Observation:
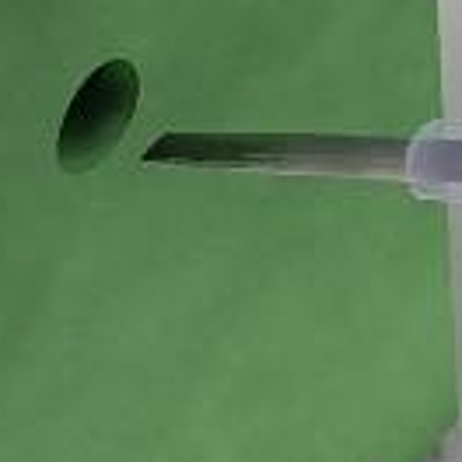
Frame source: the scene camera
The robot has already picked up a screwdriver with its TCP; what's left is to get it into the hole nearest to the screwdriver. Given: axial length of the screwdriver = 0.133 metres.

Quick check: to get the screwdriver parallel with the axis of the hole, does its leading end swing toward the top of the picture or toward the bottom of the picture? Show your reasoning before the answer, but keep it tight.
Leading end at (154, 146)
20 mm back along its center line: (393, 158)
If it were straight, that would be at (404, 262)
The difference has a component of 89.1 px toward the top of the picture
At about 15.82 px/mm, that's 89.1 / 15.82 = 5.6 mm
Its rear end leans asin(5.6 / 20) = 16° that way, so its leading end points toward the bottom of the picture
Answer: up
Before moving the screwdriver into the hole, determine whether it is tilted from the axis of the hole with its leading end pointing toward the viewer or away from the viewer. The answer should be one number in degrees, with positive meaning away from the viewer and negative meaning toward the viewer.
15
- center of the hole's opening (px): (98, 118)
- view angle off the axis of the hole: 60°
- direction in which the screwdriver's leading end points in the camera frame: [-0.78, -0.07, 0.63]
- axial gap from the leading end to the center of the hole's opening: 4.8 mm
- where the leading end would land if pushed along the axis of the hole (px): (97, 119)
